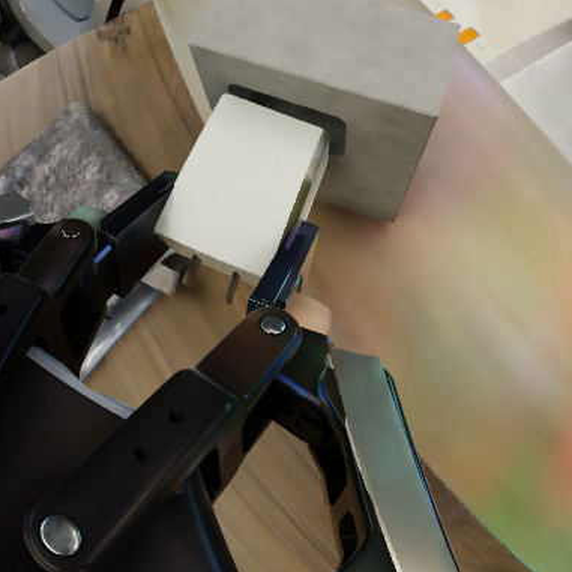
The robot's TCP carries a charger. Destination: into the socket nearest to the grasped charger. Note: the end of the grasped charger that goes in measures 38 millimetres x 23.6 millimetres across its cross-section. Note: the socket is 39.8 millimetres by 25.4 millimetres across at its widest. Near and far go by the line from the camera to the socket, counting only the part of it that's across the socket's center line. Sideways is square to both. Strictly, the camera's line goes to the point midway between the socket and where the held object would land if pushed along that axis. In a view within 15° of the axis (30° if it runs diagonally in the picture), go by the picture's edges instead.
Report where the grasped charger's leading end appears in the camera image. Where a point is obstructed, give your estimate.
[275, 128]

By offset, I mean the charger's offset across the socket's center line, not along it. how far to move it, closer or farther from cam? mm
closer, 5 mm

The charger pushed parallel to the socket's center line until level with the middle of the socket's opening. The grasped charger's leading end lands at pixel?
[277, 125]

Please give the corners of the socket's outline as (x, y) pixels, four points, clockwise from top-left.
[224, 81], [347, 118], [344, 158], [238, 124]

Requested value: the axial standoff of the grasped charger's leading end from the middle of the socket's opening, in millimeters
1

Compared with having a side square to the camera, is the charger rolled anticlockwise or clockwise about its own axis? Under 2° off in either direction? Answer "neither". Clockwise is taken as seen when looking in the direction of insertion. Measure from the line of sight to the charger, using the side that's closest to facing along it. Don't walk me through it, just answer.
anticlockwise

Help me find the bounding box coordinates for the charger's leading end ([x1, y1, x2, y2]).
[220, 89, 332, 163]

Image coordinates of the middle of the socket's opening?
[286, 122]
